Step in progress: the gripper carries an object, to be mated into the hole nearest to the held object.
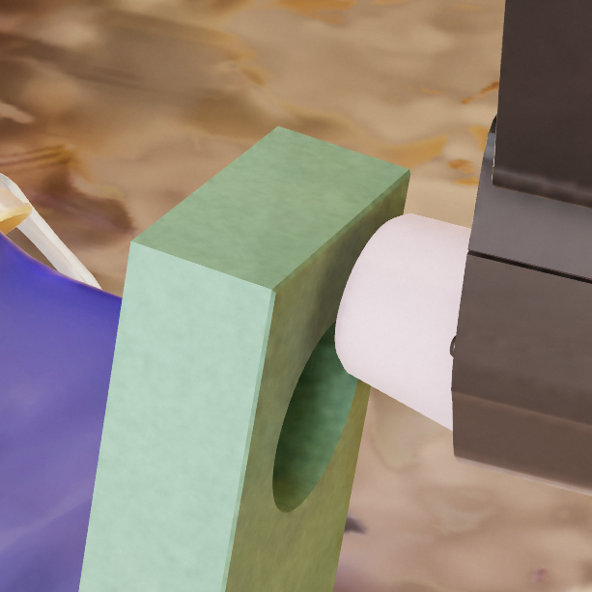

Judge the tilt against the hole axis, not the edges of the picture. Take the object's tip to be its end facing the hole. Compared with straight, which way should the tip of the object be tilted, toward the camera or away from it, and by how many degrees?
Toward the camera, 4°
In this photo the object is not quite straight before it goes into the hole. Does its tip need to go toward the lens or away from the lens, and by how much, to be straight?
Toward the lens, 4°
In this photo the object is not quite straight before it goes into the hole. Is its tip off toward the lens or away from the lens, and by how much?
Away from the lens, 4°
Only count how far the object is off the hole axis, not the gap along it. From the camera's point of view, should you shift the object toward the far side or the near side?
The far side
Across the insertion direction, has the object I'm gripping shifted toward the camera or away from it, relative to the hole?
It has shifted toward the camera.
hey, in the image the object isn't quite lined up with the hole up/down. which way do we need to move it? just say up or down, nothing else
down
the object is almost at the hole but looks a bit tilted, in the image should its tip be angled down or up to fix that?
its tip should be angled down.
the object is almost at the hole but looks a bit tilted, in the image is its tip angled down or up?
its tip is angled up.
